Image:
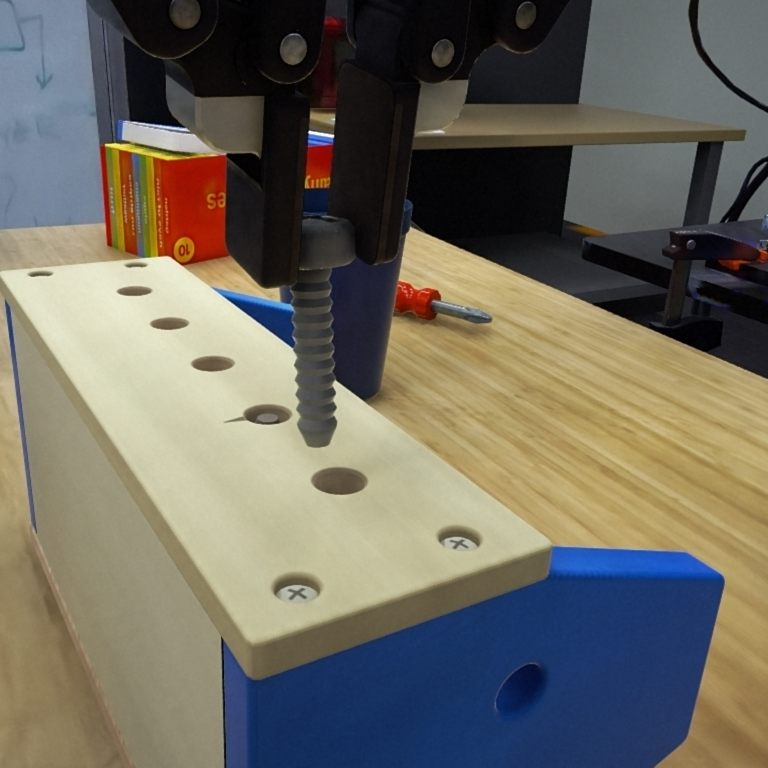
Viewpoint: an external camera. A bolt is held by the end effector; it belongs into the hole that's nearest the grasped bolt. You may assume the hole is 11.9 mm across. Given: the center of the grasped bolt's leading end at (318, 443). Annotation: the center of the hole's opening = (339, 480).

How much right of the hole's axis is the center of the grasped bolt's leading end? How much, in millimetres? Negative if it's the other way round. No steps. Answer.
-5.1
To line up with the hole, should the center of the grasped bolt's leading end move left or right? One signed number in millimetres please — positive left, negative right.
-5.1
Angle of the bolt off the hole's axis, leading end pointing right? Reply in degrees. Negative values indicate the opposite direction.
4
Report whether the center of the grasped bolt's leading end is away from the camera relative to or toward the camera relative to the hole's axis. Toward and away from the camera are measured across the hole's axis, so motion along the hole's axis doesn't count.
toward
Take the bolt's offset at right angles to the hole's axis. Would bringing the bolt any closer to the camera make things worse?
Yes
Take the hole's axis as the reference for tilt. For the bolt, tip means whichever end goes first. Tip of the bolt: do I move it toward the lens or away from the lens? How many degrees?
Away from the lens, 6°
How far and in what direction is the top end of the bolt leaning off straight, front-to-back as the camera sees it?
6° away from the camera
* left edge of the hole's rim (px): (312, 479)
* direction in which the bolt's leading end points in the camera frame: [0.02, 0.96, 0.29]
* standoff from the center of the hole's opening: 9.8 mm
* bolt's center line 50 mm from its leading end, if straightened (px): (323, 224)
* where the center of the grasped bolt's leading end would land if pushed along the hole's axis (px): (317, 481)
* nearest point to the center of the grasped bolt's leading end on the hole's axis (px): (340, 442)
